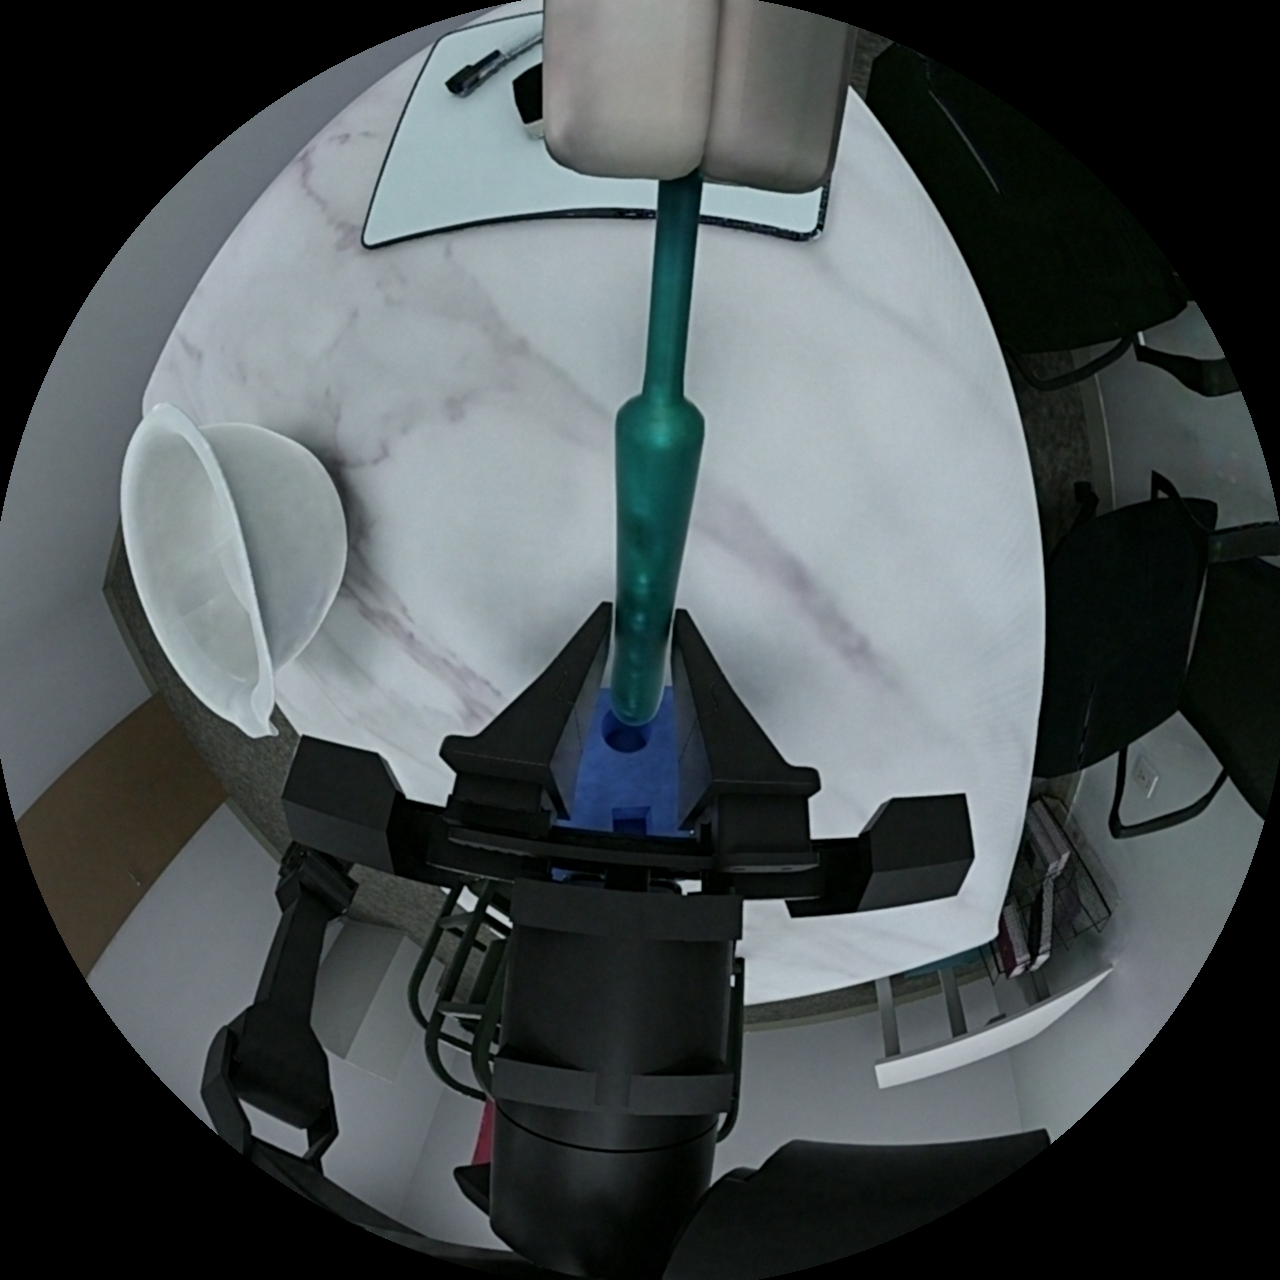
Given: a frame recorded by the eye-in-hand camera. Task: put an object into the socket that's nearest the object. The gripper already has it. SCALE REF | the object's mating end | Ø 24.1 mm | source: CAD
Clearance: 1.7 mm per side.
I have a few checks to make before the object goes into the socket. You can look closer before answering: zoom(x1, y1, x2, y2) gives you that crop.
zoom(530, 600, 730, 800)
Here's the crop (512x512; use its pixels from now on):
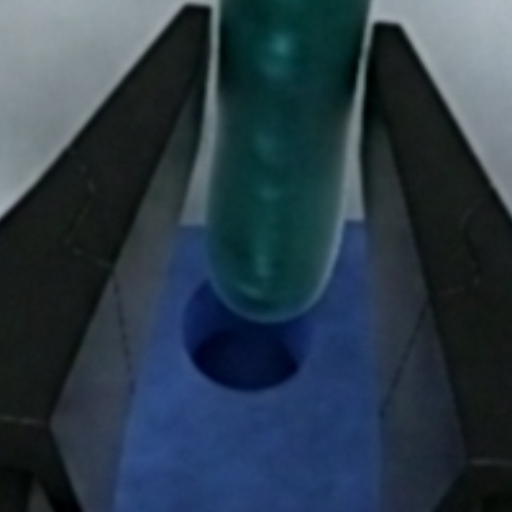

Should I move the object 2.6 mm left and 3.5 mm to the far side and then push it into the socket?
No. That move goes the wrong way. Move the object 2.6 mm left and 3.5 mm to the near side. Then guide it straight in.
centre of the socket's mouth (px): (247, 328)
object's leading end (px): (267, 271)
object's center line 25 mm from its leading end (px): (273, 211)
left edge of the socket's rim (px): (181, 320)
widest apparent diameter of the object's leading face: 115 px
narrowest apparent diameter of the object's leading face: 104 px
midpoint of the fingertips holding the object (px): (304, 28)
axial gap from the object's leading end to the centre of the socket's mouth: 22.0 mm
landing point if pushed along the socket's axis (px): (262, 314)
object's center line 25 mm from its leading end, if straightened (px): (275, 211)
